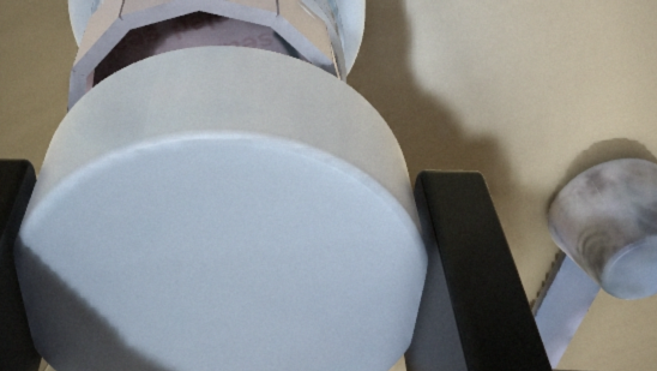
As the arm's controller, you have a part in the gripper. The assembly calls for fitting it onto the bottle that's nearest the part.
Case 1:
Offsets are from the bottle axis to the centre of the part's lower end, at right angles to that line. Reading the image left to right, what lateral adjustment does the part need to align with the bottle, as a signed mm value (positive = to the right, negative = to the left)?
-3.0 mm
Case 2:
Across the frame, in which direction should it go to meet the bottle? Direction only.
left
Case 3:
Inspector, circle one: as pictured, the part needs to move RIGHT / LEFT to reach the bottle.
Left
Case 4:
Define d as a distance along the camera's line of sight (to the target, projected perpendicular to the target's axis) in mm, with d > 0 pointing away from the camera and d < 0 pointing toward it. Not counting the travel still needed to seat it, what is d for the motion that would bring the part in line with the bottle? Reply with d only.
-1.6
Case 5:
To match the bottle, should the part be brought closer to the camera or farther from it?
Closer
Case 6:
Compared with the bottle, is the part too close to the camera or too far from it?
Too far
